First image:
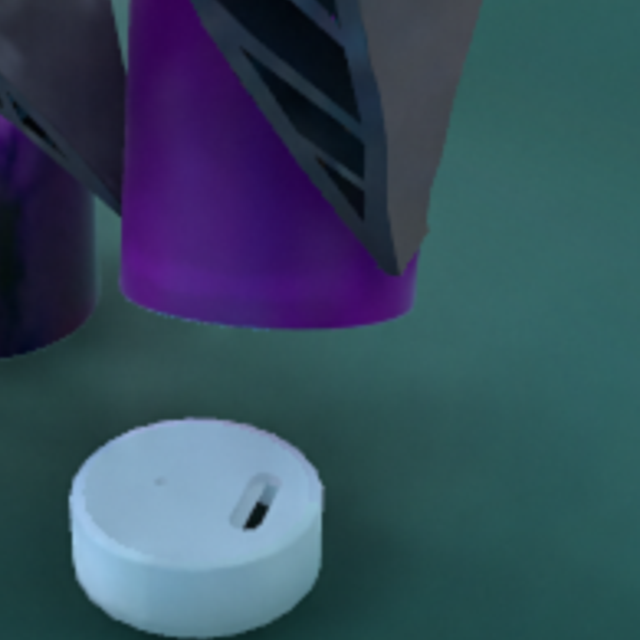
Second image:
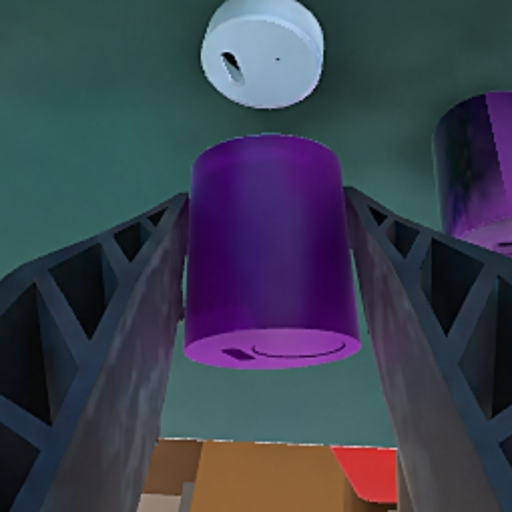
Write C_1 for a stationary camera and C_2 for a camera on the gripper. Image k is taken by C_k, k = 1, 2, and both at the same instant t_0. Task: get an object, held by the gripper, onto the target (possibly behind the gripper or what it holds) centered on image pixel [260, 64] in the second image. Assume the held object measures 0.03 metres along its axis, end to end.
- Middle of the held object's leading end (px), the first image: [267, 295]
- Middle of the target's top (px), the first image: [196, 488]
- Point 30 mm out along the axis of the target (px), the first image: [193, 196]
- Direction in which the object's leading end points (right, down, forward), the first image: [-0.05, 0.96, 0.26]
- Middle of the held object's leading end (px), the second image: [266, 169]
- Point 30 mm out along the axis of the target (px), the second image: [232, 191]
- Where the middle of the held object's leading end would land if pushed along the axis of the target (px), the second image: [274, 121]
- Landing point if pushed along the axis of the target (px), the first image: [265, 407]

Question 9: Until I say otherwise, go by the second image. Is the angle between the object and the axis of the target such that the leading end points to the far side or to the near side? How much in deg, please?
Near side, 15°

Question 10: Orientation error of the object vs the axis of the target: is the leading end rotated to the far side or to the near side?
Near side

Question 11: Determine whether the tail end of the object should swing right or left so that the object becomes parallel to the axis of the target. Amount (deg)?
Left, 11°

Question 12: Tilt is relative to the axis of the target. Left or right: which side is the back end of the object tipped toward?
Right

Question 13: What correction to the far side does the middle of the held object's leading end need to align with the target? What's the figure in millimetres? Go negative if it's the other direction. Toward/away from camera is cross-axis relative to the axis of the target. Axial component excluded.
-14

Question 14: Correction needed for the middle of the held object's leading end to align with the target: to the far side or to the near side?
Near side

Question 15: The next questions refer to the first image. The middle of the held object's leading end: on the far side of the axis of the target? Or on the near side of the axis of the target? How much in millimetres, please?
Far side, 13 mm

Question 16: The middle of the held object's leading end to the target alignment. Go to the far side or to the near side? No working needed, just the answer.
Near side

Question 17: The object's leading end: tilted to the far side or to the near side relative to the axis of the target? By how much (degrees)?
Near side, 19°
